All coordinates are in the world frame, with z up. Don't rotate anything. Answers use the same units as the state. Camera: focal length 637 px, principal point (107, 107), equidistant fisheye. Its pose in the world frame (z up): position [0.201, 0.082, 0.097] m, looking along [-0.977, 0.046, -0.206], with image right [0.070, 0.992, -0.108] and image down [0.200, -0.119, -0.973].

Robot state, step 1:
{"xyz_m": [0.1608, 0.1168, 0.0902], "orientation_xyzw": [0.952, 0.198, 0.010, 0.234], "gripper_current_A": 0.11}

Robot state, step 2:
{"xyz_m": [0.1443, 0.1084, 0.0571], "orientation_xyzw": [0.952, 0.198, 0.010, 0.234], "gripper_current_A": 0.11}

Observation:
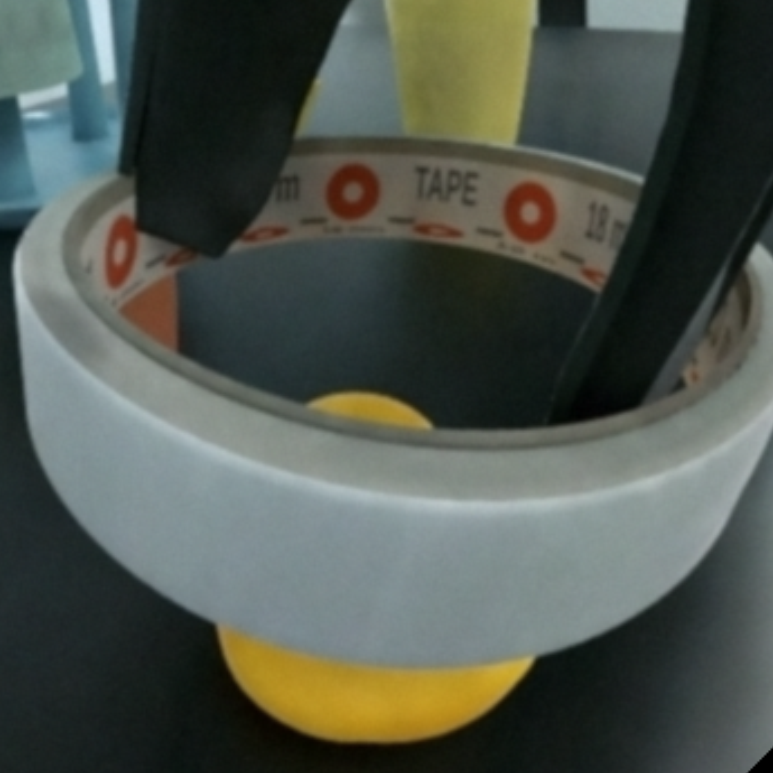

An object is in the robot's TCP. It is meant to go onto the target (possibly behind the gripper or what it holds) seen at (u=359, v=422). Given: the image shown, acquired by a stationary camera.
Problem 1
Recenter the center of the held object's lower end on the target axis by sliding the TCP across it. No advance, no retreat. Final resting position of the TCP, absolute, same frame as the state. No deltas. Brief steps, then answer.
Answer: Now at [0.1443, 0.1084, 0.0571]
Move by [0.0031, -0.0063, 0.0000]
x: 0.1443 + 0.0031 = 0.1474
y: 0.1084 - 0.0063 = 0.1021
z: 0.0571 + 0.0000 = 0.0571
Answer: [0.1474, 0.1021, 0.0571]

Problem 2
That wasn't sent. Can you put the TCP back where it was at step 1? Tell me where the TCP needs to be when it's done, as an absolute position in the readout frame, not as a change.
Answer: [0.1608, 0.1168, 0.0902]

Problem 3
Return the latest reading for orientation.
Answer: [0.952, 0.198, 0.010, 0.234]

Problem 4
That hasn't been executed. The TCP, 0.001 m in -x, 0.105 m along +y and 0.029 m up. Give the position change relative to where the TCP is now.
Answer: [-0.0010, 0.1050, 0.0290]
